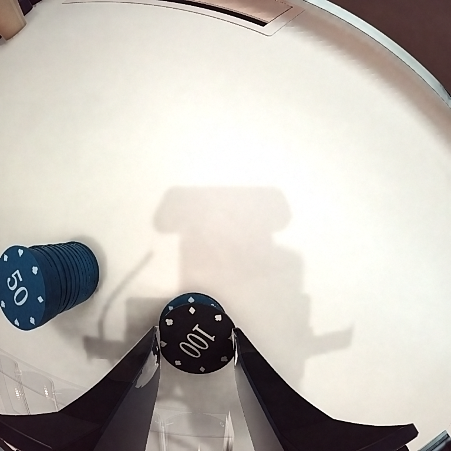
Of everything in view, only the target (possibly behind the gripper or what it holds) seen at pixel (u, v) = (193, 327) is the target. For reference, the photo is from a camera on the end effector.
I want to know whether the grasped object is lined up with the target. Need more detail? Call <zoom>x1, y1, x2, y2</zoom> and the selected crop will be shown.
<zoom>100, 250, 270, 420</zoom>
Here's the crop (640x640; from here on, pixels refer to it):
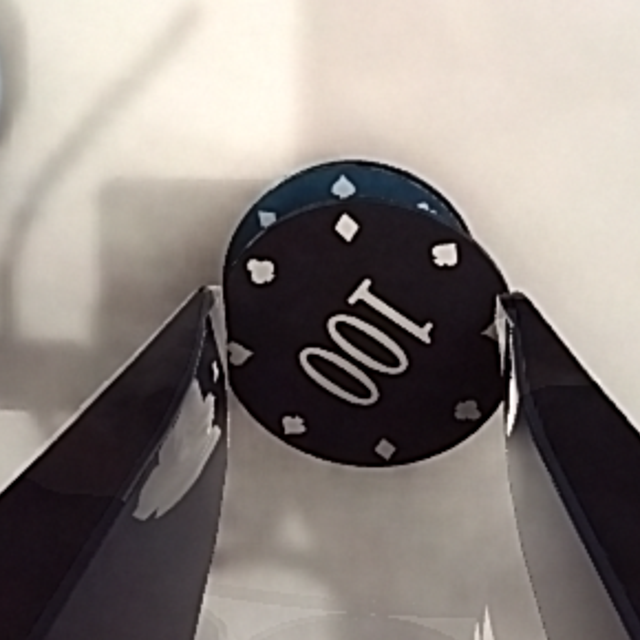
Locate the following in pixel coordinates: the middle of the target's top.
(350, 293)
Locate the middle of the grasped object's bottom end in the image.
(367, 335)
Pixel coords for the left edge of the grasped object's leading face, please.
(220, 301)
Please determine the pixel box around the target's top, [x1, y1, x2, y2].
[222, 166, 481, 408]
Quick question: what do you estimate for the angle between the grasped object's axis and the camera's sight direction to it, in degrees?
26
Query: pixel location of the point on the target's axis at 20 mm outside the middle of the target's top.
(338, 337)
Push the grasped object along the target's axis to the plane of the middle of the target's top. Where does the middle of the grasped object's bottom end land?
(373, 297)
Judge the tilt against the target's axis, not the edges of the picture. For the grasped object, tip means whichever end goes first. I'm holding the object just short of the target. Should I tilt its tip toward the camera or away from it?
Away from the camera.
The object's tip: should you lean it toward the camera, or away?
away
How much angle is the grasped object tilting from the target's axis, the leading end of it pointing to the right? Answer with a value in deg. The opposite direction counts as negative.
-1
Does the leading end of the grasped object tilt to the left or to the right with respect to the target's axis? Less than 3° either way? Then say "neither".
neither
